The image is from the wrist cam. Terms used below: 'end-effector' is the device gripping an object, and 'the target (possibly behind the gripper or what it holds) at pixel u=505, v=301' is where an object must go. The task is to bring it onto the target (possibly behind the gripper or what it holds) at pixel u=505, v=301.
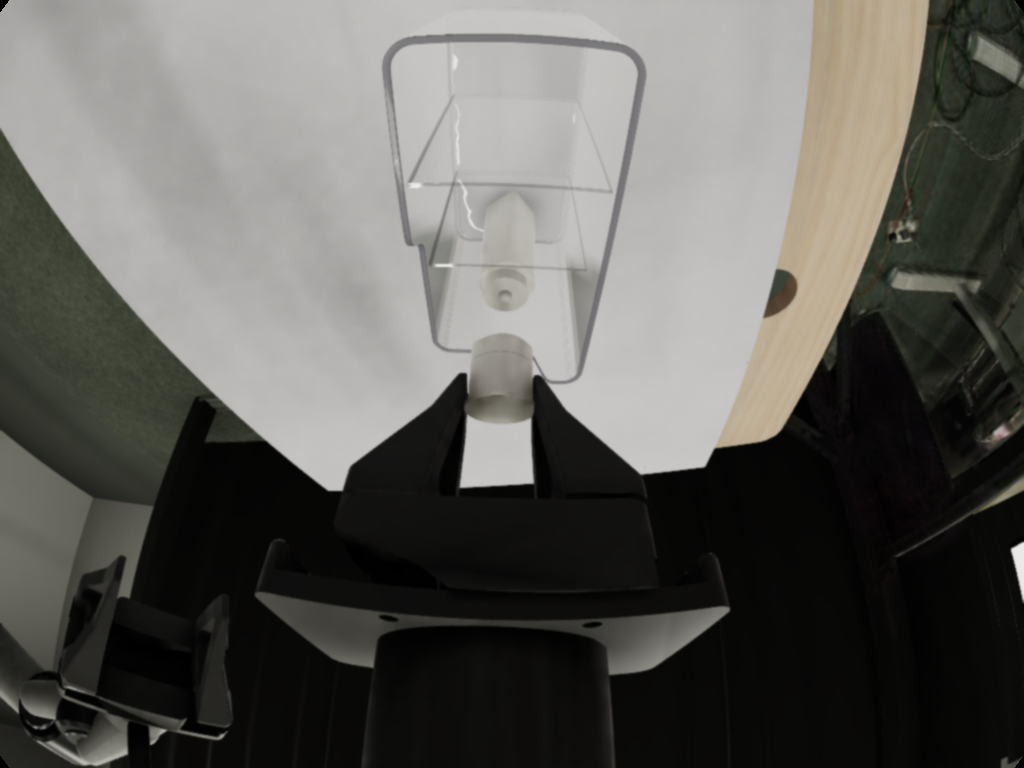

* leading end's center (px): (502, 350)
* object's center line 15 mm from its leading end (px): (501, 383)
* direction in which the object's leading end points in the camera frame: [0.02, -0.89, 0.45]
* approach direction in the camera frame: [0.02, -0.80, 0.59]
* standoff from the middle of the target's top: 19.2 mm
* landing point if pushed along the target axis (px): (503, 316)
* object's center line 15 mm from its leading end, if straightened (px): (500, 380)
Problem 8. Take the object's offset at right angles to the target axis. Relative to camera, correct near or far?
Near
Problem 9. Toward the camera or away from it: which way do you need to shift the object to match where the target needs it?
Toward
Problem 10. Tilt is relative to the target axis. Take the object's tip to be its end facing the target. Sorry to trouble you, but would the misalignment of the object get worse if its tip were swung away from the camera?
No
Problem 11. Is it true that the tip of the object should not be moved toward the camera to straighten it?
Yes
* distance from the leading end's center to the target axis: 8.6 mm
